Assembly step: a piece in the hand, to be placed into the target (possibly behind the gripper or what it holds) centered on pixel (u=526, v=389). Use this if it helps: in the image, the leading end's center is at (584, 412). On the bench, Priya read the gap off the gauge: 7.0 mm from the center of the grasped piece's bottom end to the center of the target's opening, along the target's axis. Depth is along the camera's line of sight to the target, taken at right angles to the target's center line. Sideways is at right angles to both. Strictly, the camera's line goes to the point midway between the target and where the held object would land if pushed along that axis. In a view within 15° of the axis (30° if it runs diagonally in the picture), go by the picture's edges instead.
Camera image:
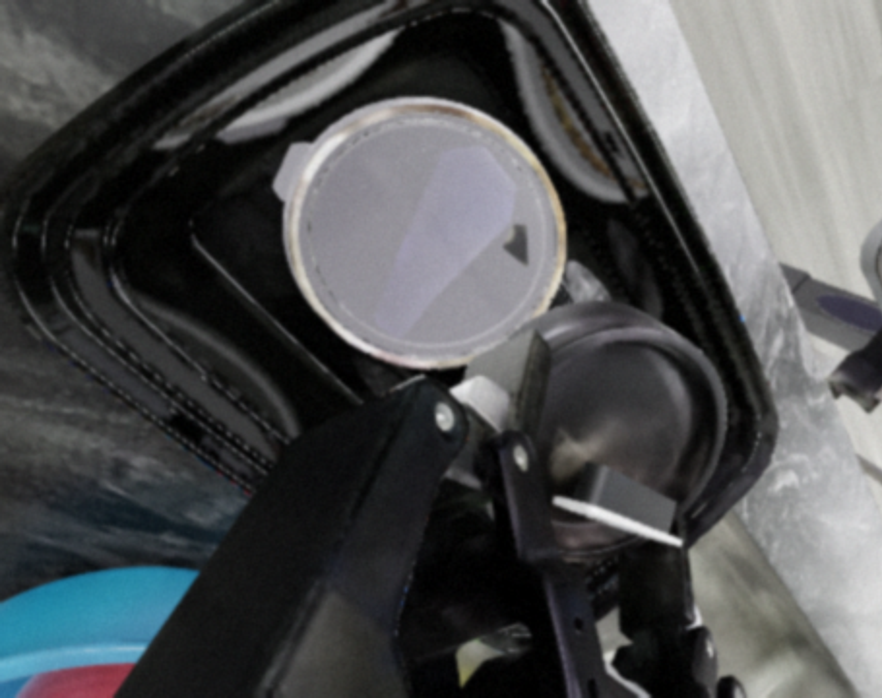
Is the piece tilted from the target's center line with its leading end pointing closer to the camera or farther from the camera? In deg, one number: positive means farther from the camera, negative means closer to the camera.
1

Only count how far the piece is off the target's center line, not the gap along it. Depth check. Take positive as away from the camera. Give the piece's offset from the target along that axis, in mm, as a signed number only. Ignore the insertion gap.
+15.2

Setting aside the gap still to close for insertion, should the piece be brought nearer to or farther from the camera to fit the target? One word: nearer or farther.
nearer

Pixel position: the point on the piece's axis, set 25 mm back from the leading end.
(614, 451)

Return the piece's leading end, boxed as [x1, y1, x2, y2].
[464, 300, 685, 511]

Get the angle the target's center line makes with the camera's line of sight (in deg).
30

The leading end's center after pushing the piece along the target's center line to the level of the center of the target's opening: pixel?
(576, 402)

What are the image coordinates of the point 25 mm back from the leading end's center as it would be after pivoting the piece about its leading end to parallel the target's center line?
(615, 452)
